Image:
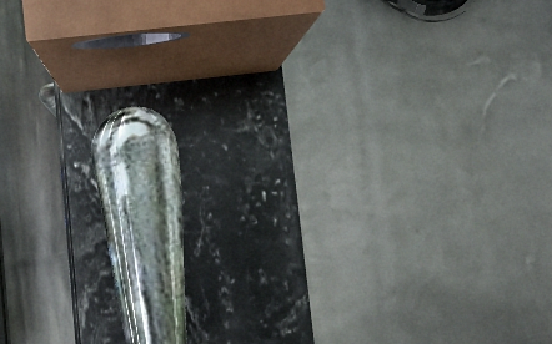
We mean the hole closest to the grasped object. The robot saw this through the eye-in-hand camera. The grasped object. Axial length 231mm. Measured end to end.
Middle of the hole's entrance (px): (131, 40)
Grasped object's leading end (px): (131, 108)
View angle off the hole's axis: 75°
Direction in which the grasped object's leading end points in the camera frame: [-0.12, -0.94, 0.33]
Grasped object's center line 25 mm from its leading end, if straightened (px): (142, 202)
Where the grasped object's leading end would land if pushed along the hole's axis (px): (123, 33)
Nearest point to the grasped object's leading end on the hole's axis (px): (139, 112)
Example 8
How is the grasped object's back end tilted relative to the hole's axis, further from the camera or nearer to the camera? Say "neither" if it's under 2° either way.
Nearer
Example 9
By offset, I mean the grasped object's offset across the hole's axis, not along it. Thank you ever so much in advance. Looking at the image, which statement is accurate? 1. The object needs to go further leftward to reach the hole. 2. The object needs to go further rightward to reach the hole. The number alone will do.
2
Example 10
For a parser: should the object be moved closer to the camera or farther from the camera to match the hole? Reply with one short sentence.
It should be moved farther from the camera.
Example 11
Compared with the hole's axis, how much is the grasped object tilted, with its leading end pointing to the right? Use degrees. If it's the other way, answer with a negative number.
1
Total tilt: 15°
